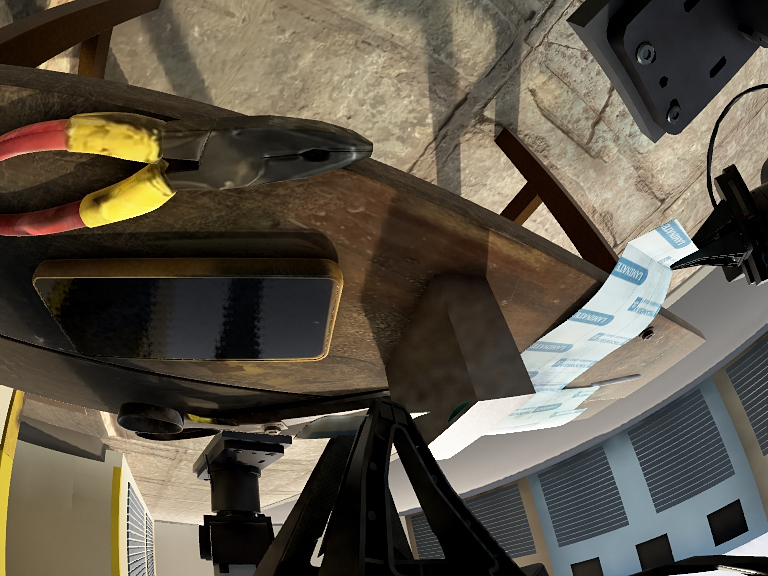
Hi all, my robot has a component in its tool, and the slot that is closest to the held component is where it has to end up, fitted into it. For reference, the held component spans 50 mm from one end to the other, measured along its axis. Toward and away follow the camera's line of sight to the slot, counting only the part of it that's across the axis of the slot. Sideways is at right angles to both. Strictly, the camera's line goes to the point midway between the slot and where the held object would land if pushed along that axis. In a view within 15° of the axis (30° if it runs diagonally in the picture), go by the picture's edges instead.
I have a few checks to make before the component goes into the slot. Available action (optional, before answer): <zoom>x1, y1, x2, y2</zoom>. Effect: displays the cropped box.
<zoom>260, 250, 580, 570</zoom>
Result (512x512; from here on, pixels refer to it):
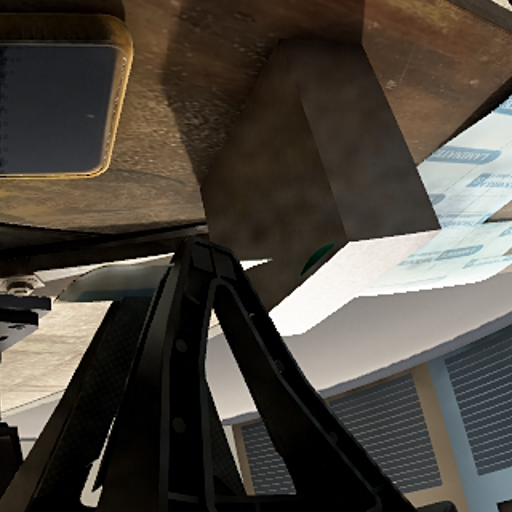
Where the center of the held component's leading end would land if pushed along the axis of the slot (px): [333, 263]
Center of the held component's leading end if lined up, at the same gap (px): [227, 266]
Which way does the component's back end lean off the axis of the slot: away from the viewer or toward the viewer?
Toward
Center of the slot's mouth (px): [315, 257]
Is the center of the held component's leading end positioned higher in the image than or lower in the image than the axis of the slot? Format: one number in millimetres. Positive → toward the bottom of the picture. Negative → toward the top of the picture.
+2.6
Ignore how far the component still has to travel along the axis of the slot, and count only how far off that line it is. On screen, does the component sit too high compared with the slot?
No
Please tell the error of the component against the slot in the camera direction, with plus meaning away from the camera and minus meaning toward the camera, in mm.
-9.5 mm
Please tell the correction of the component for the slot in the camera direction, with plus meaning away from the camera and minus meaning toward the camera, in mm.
+9.5 mm
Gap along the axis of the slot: 28.2 mm
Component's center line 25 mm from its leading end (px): [169, 279]
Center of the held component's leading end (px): [240, 274]
